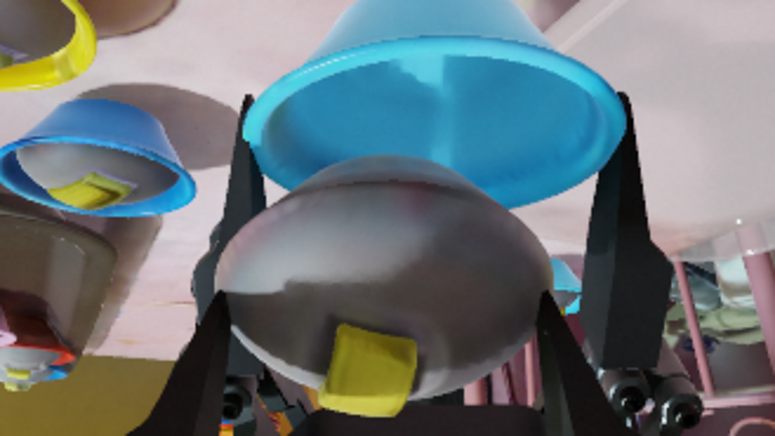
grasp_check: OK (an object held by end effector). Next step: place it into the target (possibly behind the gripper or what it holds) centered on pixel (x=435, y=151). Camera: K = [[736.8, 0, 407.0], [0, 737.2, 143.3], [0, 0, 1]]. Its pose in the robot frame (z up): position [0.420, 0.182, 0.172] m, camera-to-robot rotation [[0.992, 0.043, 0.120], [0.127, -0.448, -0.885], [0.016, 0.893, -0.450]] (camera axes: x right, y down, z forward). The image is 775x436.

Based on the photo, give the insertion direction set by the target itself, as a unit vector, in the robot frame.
[0.00, 0.00, -1.00]
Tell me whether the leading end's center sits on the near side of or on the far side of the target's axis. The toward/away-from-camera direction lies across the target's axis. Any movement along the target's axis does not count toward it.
Far side
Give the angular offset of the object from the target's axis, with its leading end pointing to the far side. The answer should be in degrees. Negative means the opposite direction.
20
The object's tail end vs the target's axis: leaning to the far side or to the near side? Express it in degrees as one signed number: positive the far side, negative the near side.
-20
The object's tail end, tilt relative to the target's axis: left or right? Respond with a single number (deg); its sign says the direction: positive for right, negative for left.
0
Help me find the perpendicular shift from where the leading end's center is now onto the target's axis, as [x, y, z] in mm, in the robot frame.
[8.7, 8.6, 0.0]
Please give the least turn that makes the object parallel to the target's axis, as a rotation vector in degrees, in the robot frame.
[20, 3, 0]
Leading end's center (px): [388, 223]
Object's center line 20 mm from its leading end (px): [387, 305]
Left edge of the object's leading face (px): [285, 225]
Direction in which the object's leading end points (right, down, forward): [-0.01, -0.69, 0.73]
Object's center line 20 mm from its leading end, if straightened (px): [389, 321]
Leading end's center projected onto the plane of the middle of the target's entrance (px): [388, 167]
